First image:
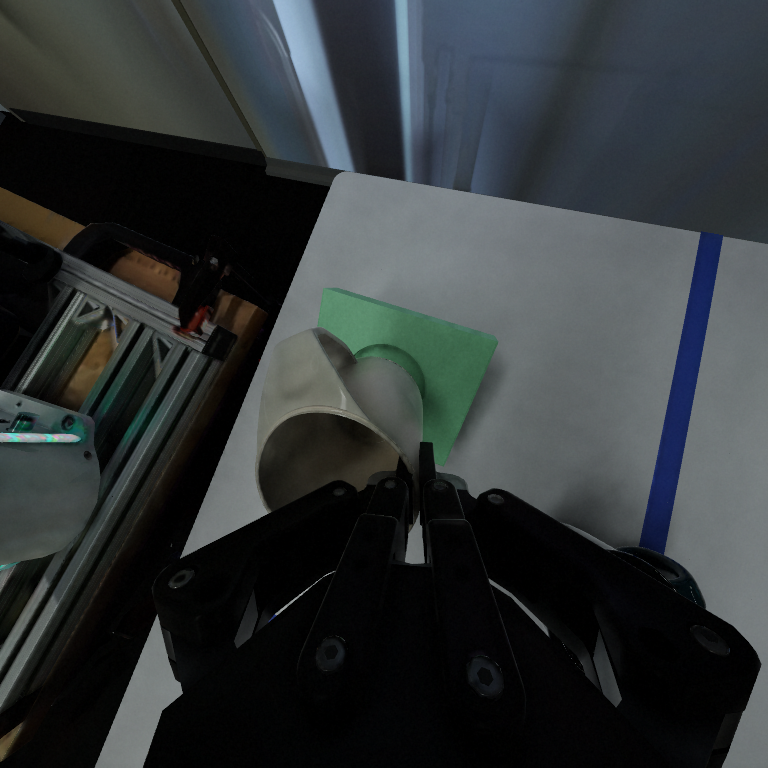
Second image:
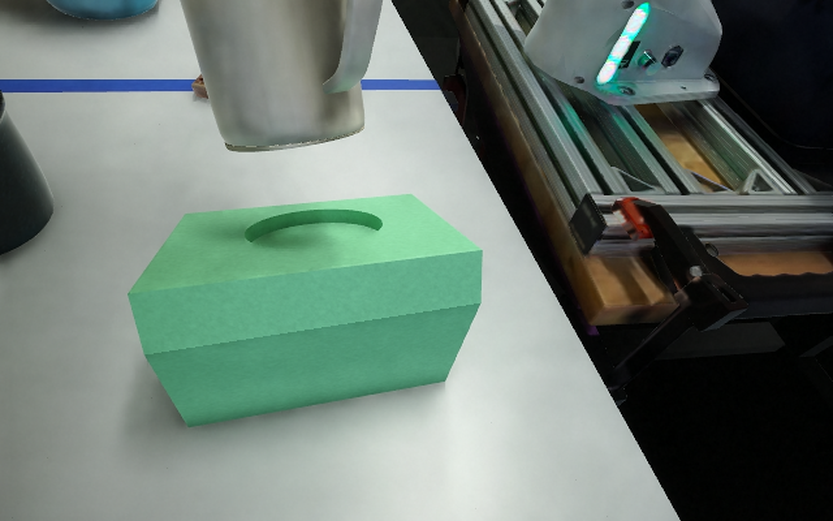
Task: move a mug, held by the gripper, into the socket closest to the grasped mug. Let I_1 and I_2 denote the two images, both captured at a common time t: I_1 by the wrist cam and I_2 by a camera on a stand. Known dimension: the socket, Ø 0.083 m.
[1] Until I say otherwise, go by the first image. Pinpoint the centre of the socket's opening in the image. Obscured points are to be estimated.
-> x=383, y=385
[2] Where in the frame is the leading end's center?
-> x=373, y=402
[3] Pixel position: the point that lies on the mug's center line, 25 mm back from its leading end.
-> x=367, y=415
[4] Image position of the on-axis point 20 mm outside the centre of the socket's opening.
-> x=377, y=392
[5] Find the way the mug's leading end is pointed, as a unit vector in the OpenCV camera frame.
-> [0.15, -0.33, 0.93]
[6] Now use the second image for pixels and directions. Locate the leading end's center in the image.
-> x=297, y=136
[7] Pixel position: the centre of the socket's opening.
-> x=315, y=226
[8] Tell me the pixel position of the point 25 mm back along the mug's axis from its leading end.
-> x=287, y=89
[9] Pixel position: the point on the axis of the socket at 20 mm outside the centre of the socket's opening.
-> x=311, y=194
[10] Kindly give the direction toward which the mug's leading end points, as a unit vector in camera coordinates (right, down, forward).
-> [0.11, 0.90, 0.42]
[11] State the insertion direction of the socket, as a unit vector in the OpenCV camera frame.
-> [0.03, 0.93, 0.36]
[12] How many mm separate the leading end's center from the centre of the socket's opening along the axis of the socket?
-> 54.7 mm
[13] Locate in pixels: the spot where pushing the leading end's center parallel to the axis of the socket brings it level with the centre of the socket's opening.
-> x=307, y=230
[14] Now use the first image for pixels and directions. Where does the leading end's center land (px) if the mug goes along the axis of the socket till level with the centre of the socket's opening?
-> x=389, y=380
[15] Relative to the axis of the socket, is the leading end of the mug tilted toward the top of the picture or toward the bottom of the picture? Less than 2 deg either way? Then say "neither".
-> neither
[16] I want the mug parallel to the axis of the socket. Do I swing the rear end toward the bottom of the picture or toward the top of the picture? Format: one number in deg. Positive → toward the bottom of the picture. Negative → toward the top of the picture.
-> 1
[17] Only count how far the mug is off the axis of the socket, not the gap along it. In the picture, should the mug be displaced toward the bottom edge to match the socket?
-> Yes
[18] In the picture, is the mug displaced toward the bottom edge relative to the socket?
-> No
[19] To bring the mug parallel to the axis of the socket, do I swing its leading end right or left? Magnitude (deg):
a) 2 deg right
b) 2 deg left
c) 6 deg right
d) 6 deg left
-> c
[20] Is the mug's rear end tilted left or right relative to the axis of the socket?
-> right
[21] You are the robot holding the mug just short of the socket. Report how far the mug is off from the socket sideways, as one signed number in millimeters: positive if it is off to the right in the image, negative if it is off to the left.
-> +6.5 mm
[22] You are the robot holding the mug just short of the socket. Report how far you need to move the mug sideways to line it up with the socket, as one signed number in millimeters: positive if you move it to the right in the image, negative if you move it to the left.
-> -6.5 mm
